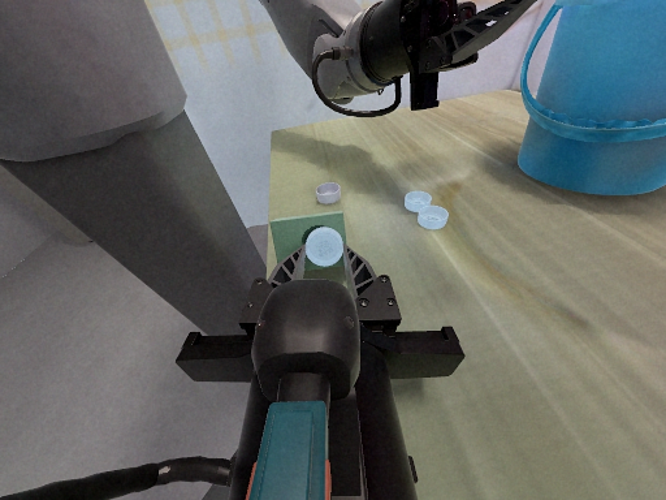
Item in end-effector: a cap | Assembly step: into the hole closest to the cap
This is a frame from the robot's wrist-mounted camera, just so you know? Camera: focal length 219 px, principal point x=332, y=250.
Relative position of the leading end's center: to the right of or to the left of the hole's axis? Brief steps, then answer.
Leading end at x=324, y=244, hole at x=319, y=243
Gap along the axis ≈ 5.3 mm
Pushed straight in, it lands at x=324, y=243
Its miss has a component of 5.3 px right
Scale that way ≈ 1.09 px/mm
Offset = 5.3 / 1.09 = 4.9 mm
So: Right
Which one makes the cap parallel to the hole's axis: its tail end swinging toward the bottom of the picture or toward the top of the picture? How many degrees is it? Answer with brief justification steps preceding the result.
Leading end at x=324, y=244
10 mm back along its center line: x=324, y=248
If it were straight, that would be at x=324, y=247
The difference has a component of 0.9 px toward the bottom of the picture
At about 1.15 px/mm, that's 0.9 / 1.15 = 0.8 mm
Its tail end leans asin(0.8 / 10) = 5° that way, so its leading end points toward the top of the picture
So: Up, 5°
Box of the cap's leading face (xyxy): [306, 227, 342, 261]
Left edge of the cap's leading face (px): x=306, y=244
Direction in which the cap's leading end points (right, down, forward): [0.00, -0.31, 0.95]
